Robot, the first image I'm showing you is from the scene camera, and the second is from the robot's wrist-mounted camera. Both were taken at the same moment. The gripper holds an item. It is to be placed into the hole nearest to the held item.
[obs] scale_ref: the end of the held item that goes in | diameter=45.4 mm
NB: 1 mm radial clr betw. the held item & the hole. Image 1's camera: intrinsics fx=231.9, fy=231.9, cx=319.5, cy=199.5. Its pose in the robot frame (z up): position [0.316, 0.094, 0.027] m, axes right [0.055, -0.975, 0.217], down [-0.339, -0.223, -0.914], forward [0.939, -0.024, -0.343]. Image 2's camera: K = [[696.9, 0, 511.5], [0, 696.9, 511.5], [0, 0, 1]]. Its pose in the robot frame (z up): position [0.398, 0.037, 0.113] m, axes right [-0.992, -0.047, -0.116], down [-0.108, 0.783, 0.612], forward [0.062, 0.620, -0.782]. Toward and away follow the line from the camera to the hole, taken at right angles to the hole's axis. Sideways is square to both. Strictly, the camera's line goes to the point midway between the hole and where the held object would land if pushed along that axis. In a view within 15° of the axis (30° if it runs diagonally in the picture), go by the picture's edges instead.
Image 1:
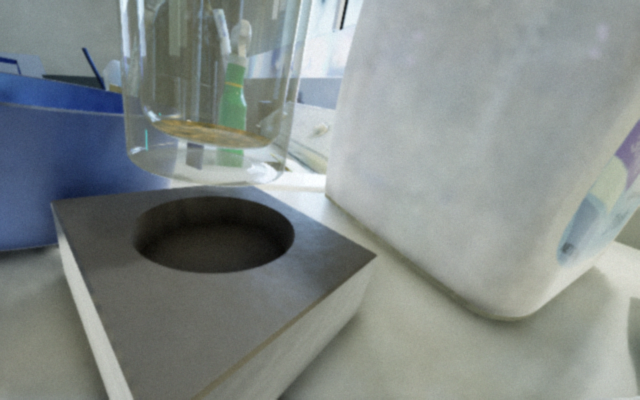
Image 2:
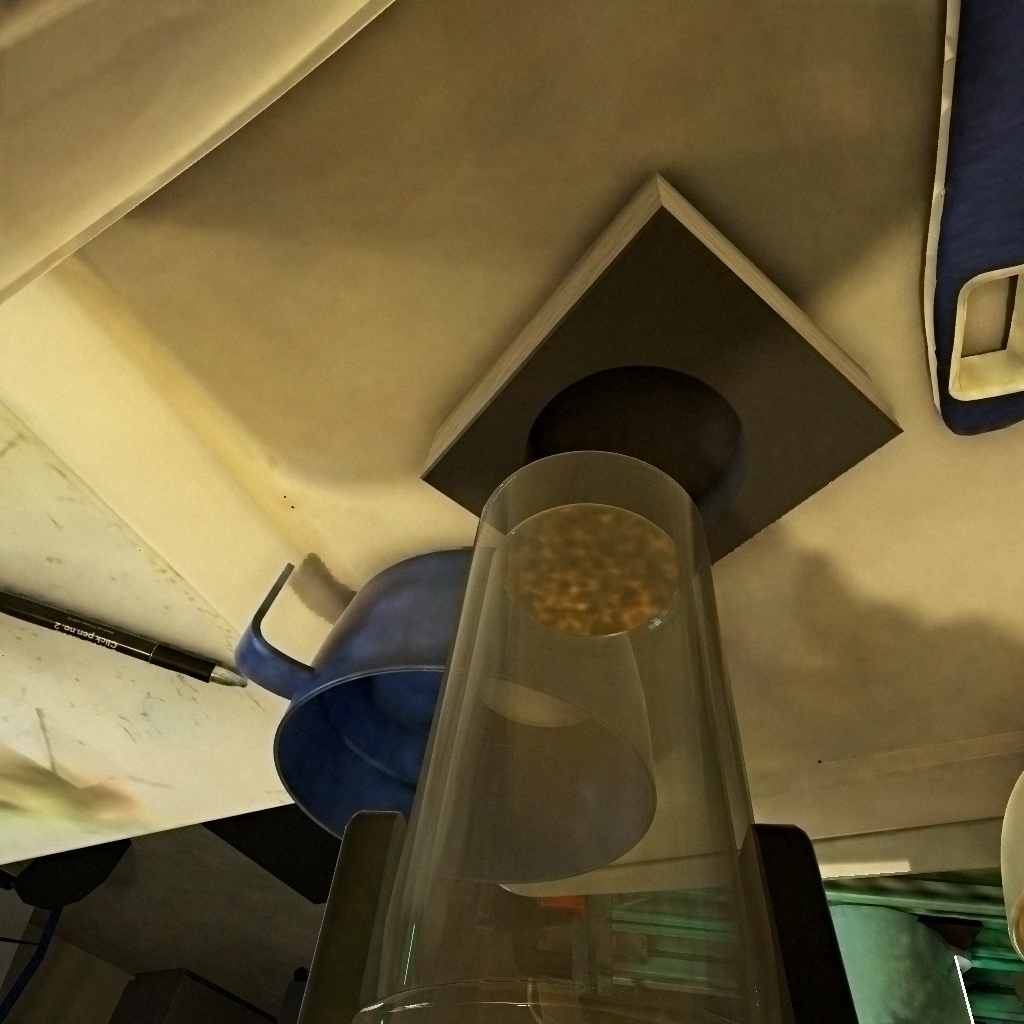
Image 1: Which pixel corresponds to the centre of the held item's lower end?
(215, 163)
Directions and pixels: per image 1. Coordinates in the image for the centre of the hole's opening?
(223, 224)
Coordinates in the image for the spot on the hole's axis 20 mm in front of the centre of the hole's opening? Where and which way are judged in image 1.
(228, 165)
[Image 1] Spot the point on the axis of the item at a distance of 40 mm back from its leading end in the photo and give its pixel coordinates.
(224, 22)
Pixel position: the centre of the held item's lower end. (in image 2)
(589, 539)
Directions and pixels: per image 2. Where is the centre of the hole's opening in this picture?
(633, 466)
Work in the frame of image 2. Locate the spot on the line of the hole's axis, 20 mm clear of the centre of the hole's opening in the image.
(635, 524)
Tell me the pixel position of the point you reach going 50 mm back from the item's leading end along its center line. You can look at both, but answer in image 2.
(581, 758)
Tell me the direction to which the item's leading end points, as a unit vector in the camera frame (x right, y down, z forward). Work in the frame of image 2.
[0.11, -0.61, 0.78]
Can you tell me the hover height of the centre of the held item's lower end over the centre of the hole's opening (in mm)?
17.1 mm
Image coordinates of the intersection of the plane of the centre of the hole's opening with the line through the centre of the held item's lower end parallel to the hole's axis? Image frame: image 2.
(591, 490)
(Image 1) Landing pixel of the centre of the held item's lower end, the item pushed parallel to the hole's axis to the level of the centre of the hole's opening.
(212, 210)
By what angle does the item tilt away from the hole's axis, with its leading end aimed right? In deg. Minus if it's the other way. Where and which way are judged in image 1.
0.1
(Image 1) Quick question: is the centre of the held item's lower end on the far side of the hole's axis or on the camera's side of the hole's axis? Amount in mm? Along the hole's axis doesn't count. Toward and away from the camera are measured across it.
far side, 10.5 mm
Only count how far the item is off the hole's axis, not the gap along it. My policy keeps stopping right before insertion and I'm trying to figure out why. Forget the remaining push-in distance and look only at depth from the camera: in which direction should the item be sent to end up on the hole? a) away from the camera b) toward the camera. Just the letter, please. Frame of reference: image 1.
b
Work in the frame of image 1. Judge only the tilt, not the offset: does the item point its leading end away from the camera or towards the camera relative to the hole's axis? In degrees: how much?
away, 0.4°
